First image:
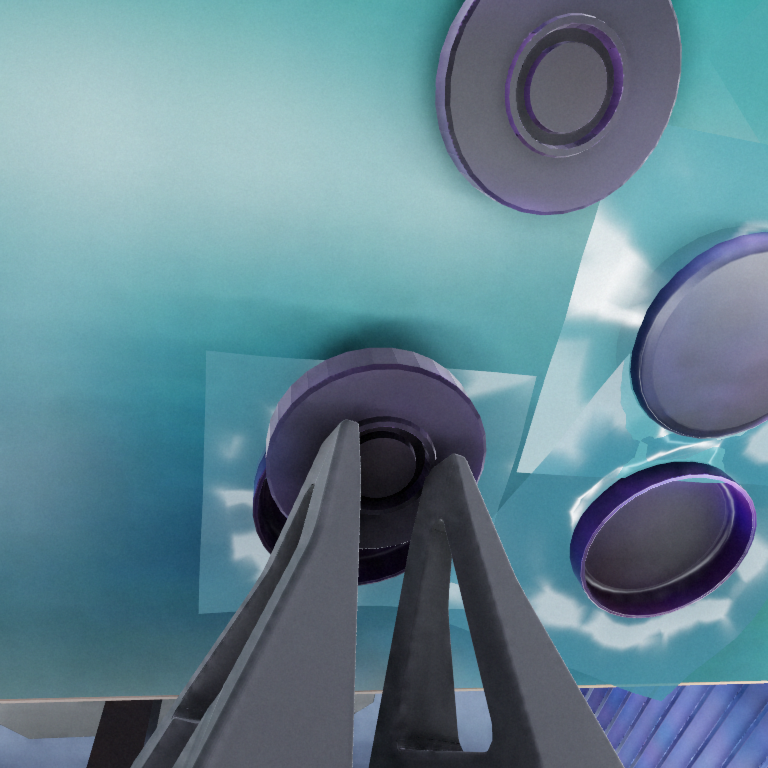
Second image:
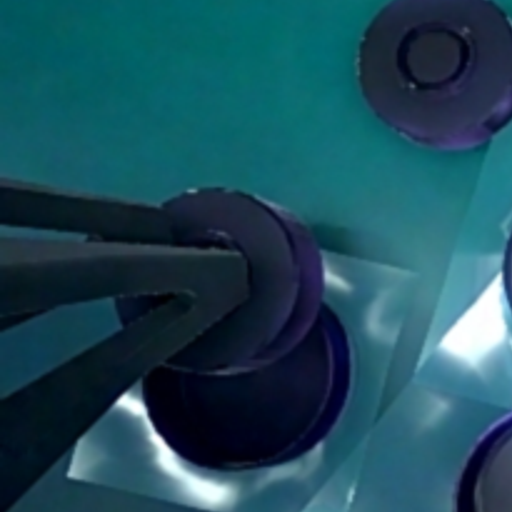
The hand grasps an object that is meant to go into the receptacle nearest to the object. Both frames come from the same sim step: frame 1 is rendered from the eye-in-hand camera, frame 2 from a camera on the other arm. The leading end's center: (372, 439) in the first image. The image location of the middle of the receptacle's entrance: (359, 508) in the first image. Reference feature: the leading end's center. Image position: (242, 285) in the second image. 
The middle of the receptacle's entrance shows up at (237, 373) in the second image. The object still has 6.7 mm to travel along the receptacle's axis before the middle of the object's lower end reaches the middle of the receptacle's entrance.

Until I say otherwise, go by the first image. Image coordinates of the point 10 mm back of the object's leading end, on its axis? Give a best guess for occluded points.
(378, 461)

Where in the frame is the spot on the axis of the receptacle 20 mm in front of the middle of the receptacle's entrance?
(368, 555)

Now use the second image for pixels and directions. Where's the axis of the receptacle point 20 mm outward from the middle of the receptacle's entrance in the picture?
(170, 369)

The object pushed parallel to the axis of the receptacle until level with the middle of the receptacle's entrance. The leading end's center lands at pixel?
(261, 289)

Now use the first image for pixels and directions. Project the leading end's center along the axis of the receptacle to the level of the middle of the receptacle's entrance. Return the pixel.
(369, 427)

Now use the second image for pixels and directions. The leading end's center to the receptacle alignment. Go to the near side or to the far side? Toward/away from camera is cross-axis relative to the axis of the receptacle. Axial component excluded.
Far side

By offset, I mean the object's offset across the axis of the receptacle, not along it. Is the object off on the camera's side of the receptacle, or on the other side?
the camera's side

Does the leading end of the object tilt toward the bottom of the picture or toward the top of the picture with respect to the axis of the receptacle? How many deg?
1° up

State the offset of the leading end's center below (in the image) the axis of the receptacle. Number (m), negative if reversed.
-0.027

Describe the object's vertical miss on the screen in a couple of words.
Too far up

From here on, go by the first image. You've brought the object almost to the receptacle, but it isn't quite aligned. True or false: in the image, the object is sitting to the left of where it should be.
False
